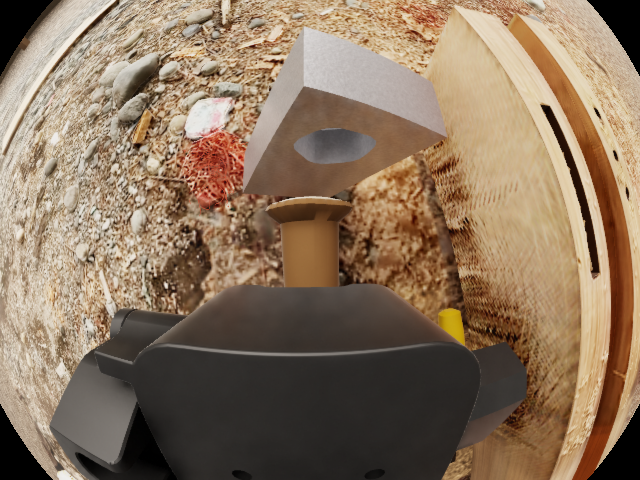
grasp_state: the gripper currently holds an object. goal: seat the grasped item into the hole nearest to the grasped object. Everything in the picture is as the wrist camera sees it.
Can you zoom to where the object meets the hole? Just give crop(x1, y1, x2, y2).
crop(170, 60, 440, 330)
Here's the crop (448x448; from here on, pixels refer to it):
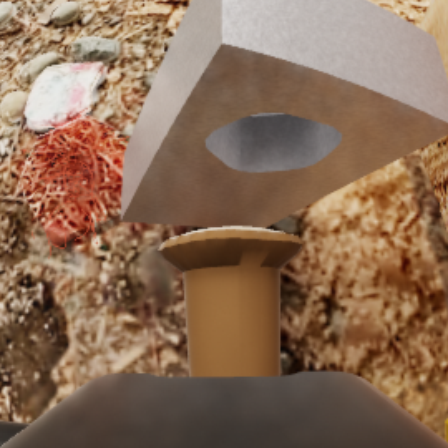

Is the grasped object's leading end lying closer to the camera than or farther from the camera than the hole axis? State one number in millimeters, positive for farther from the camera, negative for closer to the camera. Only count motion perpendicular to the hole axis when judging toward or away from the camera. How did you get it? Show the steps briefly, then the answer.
Leading end at [230, 233], hole at [273, 146]
Gap along the axis ≈ 36.1 mm
Pushed straight in, it lands at [228, 147]
Its miss has a component of 1.0 px closer to the camera
Scale that way ≈ 1.09 px/mm
Offset = 1.0 / 1.09 = 0.9 mm
So: -0.9

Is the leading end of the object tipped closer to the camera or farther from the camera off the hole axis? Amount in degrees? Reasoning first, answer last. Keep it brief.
If it were straight, the object would be seen about 75° from end-on
It's seen about 78° from end-on
Its rear end leans 78 - 75 = 3° farther from the camera, so its leading end points closer to the camera
So: 3° closer

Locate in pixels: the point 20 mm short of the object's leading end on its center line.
[231, 286]

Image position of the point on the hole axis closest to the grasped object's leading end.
[278, 232]
